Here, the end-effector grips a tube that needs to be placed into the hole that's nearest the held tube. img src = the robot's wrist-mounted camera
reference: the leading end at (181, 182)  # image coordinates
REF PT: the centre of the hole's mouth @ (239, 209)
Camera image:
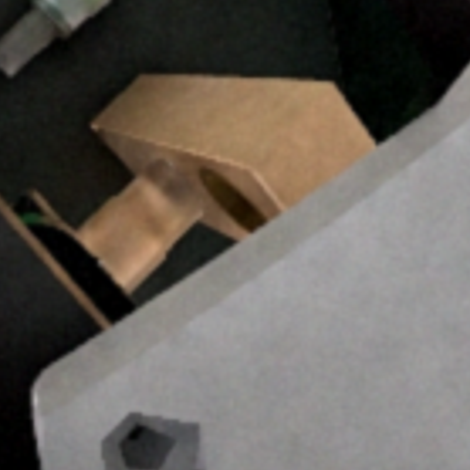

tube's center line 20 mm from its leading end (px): (109, 254)
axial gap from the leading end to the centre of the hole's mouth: 0.35 cm
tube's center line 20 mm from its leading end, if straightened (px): (110, 254)

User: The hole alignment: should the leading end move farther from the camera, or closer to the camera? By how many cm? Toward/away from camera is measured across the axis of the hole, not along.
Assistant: Unclear from this view: somewhere between 1.50 cm closer and 0.10 cm closer. A closer look or another angle would help.
